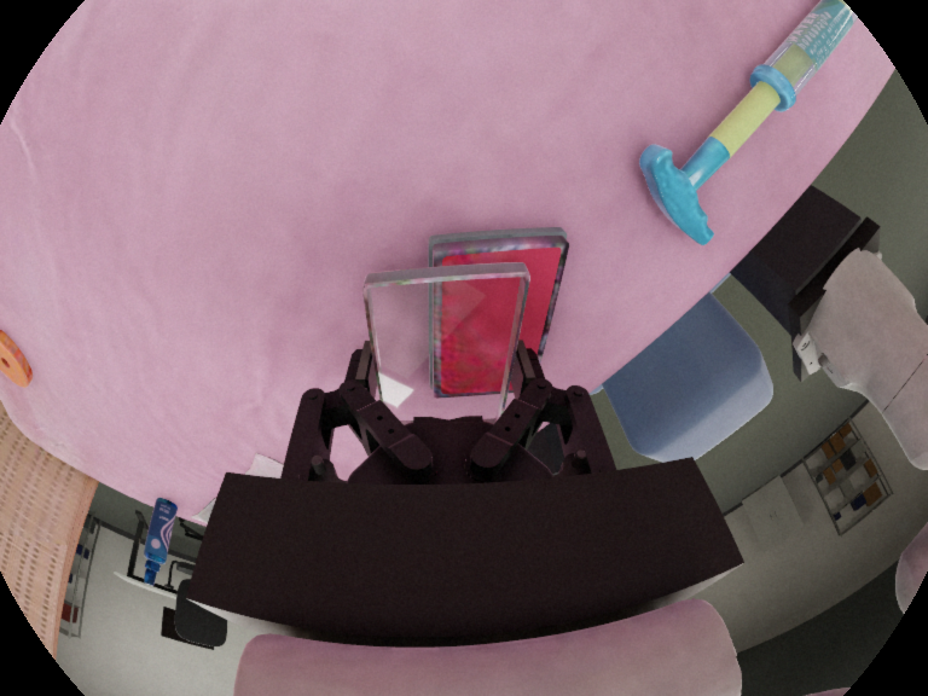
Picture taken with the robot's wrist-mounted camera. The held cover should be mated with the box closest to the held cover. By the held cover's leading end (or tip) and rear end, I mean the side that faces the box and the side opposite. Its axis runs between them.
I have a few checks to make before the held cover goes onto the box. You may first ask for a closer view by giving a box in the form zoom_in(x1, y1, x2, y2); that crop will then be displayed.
zoom_in(220, 40, 670, 490)
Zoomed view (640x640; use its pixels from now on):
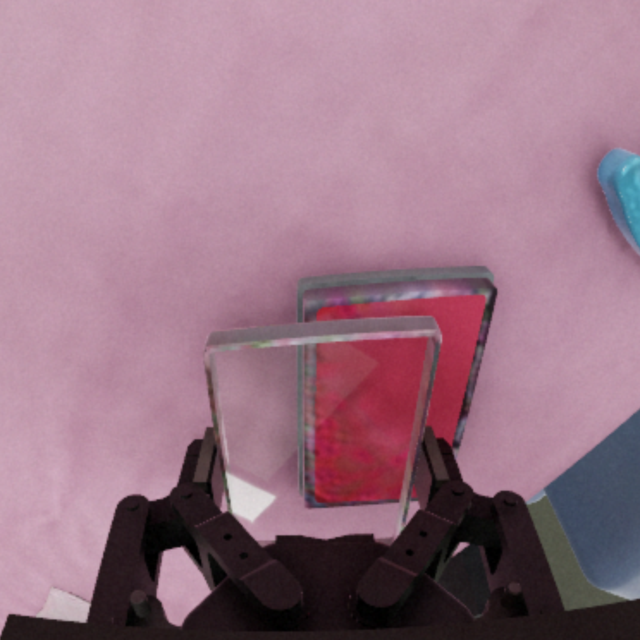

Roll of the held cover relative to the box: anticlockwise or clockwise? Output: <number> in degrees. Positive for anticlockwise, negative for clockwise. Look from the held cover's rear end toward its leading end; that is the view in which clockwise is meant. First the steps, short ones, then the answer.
Across its leading end, its midline runs from (221, 452) to (413, 450)
Matched to the box, that would run from (221, 453) to (413, 450)
So it's rolled about 0°
Answer: 0

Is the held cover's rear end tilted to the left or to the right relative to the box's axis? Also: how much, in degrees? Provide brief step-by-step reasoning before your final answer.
Leading end at (318, 451)
10 mm back along its center line: (318, 469)
If it were straight, that would be at (320, 469)
The difference has a component of 1.4 px to the left
At about 2.51 px/mm, that's 1.4 / 2.51 = 0.6 mm
Its rear end leans asin(0.6 / 10) = 3° that way, so its leading end points to the right
Answer: Left, 3°

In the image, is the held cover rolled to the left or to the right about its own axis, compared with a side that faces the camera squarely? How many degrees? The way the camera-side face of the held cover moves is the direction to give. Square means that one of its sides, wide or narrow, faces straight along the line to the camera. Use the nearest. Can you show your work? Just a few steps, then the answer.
Across its leading end, its midline runs from (221, 452) to (413, 450)
Square to the camera, that would run from (221, 455) to (414, 448)
So it's rolled about 2° to the right
Answer: Right, 2°
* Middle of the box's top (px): (388, 415)
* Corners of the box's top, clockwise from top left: (300, 290), (499, 291), (446, 499), (304, 510)
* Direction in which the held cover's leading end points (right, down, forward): [-0.07, -0.68, 0.73]
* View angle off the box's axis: 42°
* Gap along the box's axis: 15.6 mm
